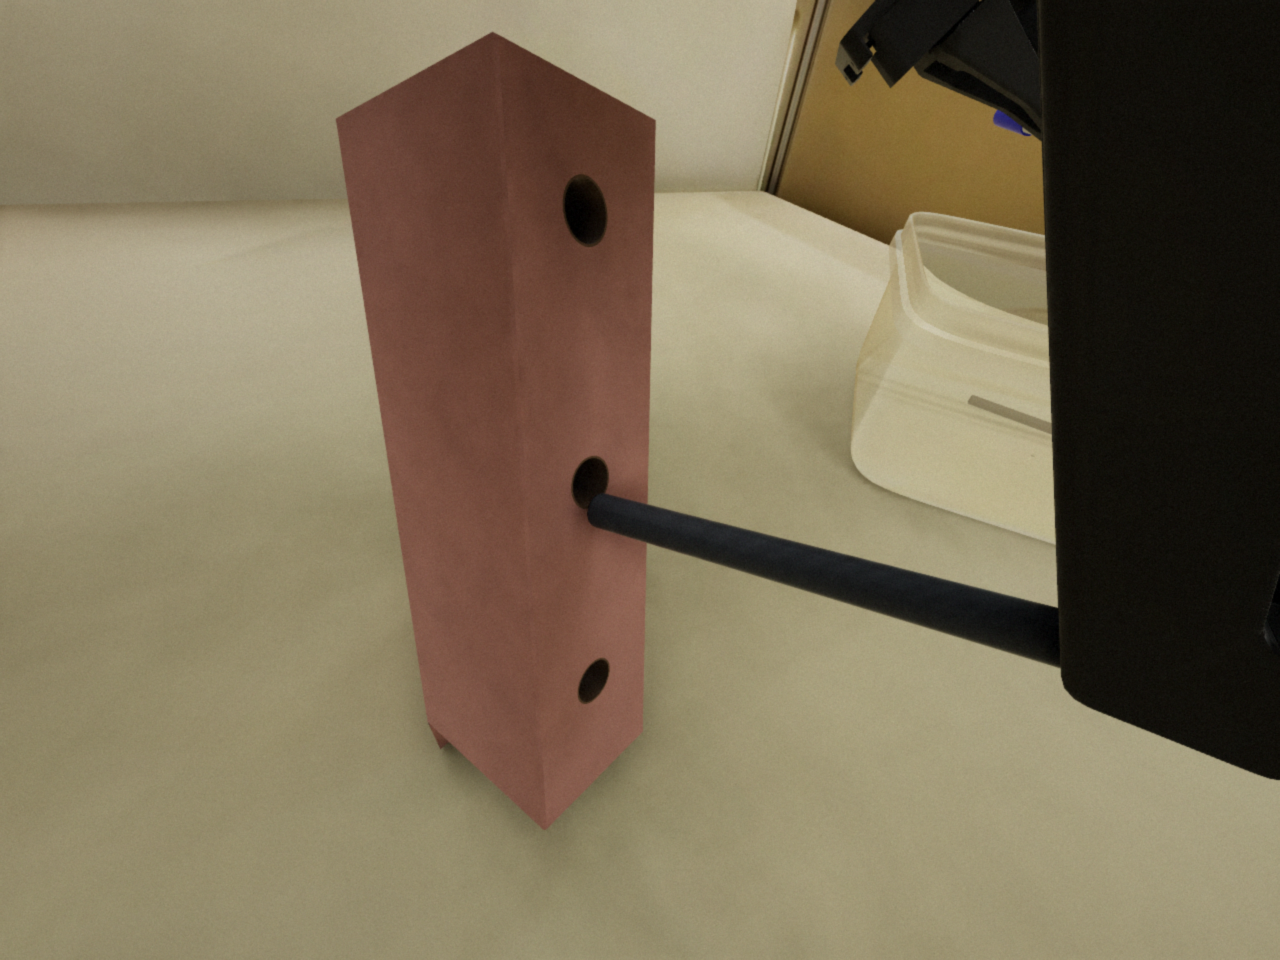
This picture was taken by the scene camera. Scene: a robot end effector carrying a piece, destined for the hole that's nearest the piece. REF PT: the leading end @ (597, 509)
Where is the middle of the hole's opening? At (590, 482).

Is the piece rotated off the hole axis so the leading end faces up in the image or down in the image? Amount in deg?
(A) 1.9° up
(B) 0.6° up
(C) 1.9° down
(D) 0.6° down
C
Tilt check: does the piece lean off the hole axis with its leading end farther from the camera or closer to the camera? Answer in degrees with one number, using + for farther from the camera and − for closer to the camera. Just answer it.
-3.5
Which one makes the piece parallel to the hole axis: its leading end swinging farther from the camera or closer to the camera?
farther
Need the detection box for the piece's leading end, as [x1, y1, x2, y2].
[586, 492, 608, 526]
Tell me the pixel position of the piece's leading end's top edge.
(602, 492)
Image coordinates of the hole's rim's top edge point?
(598, 458)
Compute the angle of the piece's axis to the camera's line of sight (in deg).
53.9°
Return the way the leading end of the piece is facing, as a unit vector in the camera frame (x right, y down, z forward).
[-0.83, -0.18, 0.53]
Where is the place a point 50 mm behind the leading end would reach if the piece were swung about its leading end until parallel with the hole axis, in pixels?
(968, 630)
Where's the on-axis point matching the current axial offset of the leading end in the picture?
(601, 485)
